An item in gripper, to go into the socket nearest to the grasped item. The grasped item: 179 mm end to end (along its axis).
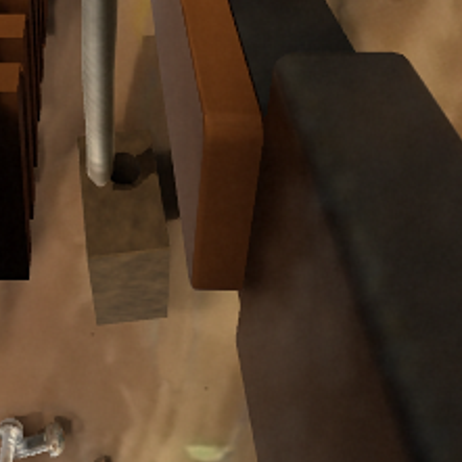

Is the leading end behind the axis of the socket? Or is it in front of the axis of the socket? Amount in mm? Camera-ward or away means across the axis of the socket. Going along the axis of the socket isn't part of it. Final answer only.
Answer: In front, 5.2 mm

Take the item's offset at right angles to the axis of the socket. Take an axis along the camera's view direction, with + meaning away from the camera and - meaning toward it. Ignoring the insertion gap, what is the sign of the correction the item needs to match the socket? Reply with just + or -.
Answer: +

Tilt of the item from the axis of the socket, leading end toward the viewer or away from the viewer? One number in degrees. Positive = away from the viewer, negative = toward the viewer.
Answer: 3

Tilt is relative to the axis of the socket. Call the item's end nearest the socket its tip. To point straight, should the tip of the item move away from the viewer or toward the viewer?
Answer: toward

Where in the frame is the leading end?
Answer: (100, 181)

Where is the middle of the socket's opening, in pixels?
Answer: (122, 168)

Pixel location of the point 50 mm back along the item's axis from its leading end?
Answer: (103, 35)

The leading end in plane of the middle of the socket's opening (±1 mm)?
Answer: No

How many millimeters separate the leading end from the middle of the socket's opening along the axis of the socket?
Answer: 7.0 mm

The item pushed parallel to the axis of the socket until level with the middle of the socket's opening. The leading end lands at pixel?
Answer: (101, 198)

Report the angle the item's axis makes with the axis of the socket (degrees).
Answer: 4°

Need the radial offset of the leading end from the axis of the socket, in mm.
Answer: 6.8 mm
